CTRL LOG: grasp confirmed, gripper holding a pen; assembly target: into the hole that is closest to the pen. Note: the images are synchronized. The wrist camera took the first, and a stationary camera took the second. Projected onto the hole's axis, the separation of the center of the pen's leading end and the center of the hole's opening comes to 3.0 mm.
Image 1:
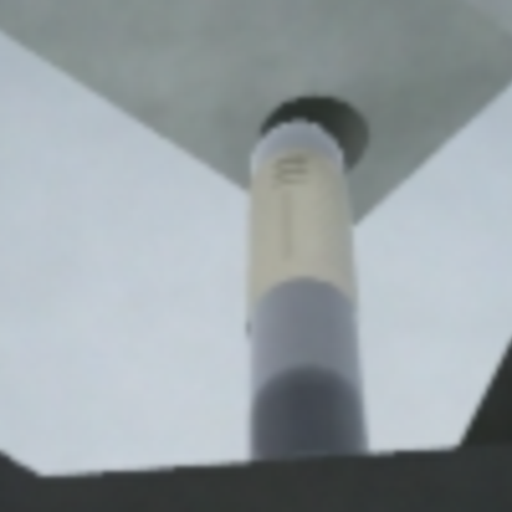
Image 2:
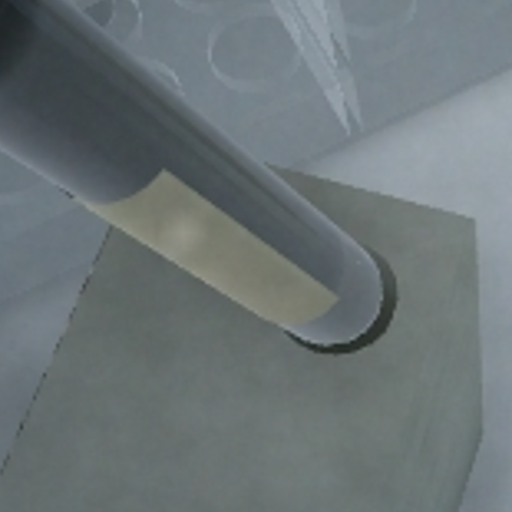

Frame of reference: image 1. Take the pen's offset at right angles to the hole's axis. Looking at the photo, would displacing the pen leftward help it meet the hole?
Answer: No

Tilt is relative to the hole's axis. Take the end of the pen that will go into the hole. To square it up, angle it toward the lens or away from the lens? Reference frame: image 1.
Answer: Toward the lens

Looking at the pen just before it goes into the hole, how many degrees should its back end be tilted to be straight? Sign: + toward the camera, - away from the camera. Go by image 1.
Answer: -17°
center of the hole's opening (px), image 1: (314, 140)
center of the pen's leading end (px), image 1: (297, 157)
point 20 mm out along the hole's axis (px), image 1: (323, 261)
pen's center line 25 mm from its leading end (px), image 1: (300, 248)
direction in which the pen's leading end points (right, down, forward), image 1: [0.00, -0.42, 0.91]
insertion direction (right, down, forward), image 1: [-0.03, -0.67, 0.74]
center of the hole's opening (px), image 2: (336, 295)
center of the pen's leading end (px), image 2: (340, 299)
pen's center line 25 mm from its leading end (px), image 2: (226, 216)
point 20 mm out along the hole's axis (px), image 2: (314, 195)
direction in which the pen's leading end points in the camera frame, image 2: [0.33, 0.32, 0.89]
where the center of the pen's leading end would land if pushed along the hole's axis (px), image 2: (343, 312)
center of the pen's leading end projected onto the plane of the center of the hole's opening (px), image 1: (296, 140)
